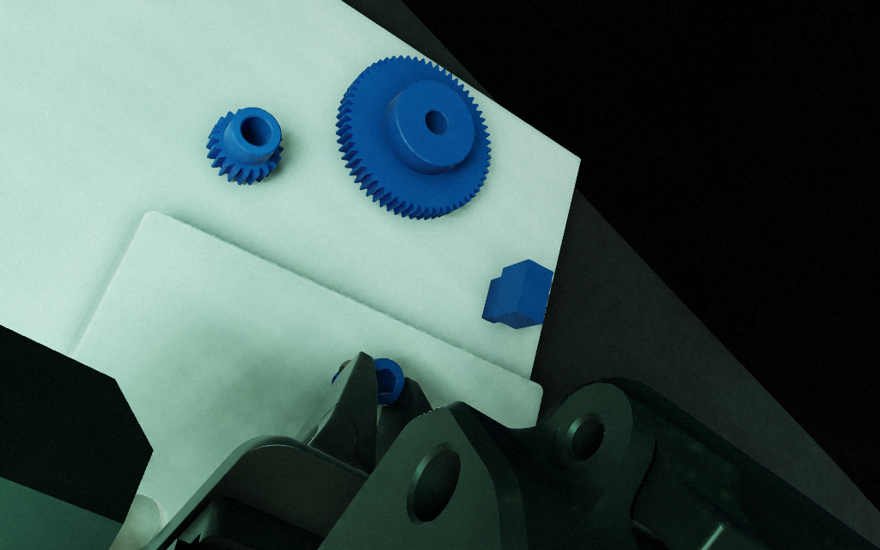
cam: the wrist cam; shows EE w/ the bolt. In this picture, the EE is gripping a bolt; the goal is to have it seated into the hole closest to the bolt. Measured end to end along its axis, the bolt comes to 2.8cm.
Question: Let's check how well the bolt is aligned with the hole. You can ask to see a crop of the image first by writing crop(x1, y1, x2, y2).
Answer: crop(250, 310, 380, 440)
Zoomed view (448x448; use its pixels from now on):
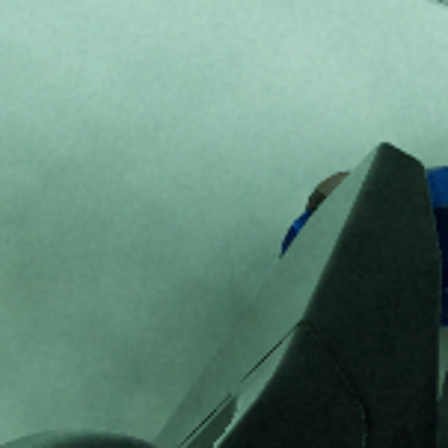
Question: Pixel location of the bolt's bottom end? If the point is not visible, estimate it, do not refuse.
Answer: [321, 253]
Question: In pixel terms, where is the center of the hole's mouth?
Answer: [351, 220]
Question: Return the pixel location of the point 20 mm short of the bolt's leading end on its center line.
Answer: [418, 248]
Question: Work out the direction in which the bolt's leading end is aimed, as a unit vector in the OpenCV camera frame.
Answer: [-0.52, 0.16, 0.84]
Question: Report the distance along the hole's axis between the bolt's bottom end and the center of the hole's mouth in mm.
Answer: 5.1 mm
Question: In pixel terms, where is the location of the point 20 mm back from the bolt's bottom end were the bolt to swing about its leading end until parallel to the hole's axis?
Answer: [413, 240]
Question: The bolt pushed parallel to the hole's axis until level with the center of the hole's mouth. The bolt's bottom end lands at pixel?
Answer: [300, 255]
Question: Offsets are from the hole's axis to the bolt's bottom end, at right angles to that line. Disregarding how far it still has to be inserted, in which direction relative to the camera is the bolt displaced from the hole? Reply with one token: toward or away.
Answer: toward
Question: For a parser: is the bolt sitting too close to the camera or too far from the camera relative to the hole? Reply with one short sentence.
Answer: It is too close to the camera.
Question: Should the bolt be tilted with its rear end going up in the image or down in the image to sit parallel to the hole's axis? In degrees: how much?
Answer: Up, 2°
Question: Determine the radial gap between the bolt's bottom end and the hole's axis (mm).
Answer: 6.0 mm
